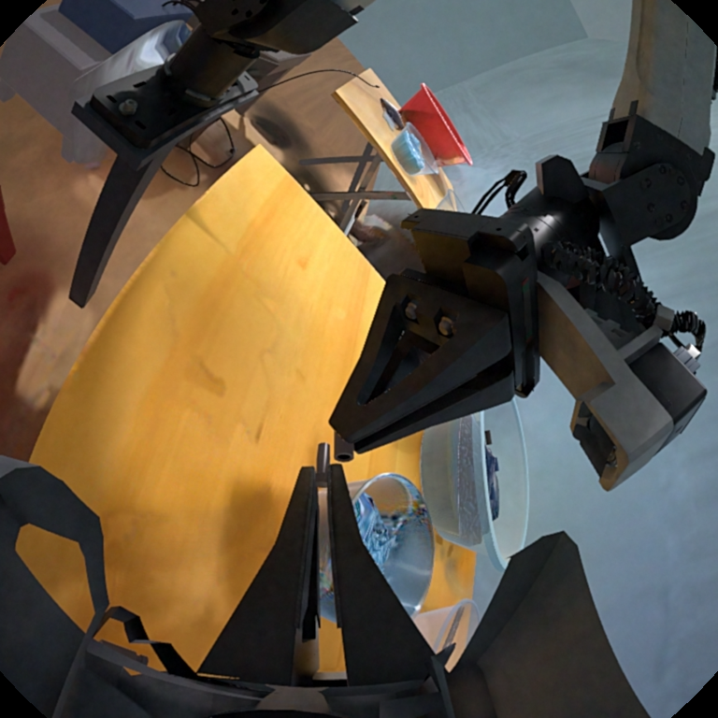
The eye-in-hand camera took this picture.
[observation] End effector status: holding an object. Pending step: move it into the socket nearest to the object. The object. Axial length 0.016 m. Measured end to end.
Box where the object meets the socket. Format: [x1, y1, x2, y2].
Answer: [250, 390, 360, 500]
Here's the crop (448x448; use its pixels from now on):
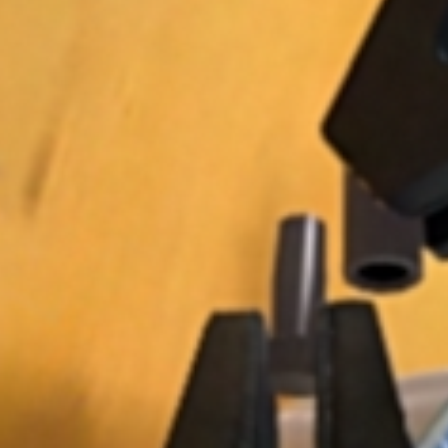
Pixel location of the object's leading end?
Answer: (302,225)
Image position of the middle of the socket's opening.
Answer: (383,276)
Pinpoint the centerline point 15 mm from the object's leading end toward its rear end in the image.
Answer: (294,375)
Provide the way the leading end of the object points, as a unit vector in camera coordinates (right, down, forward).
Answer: [-0.01, -0.74, 0.67]
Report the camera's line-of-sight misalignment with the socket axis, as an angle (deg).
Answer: 61°
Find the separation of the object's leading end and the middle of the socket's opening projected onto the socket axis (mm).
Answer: 3.2 mm
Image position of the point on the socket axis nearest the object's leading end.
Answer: (382,303)
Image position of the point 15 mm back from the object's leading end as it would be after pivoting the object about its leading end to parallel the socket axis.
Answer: (294,371)
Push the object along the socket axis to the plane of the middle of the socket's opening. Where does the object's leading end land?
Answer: (303,196)
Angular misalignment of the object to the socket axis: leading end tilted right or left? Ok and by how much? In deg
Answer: 0°
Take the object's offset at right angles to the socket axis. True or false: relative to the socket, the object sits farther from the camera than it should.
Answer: False
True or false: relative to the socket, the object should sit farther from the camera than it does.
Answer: True
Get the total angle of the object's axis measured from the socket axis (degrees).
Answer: 4°
